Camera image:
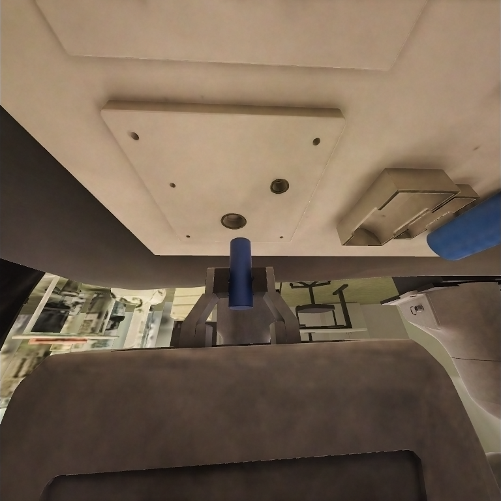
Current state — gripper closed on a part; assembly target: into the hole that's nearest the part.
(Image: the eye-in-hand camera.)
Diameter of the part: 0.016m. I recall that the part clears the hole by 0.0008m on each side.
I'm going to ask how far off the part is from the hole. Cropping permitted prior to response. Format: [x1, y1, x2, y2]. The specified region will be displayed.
[160, 180, 310, 330]
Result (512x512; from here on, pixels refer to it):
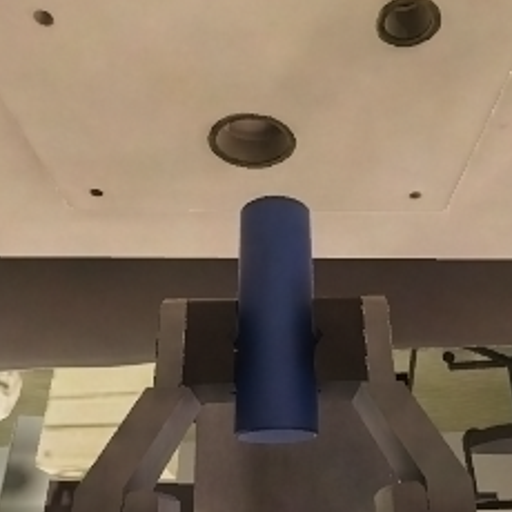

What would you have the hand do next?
Shift the part 5.9 mm left and 1.9 mm away from the camera. Then guide it straight in.

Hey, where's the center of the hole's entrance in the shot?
(252, 142)

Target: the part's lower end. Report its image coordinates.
(275, 213)

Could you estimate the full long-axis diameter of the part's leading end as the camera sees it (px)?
70

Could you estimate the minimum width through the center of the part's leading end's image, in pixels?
36

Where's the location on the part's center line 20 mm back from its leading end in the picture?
(275, 294)

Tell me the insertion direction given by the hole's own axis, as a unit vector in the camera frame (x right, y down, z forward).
[-0.01, -0.88, 0.47]

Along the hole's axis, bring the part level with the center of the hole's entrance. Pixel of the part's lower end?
(276, 139)

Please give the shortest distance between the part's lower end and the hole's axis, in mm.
6.2
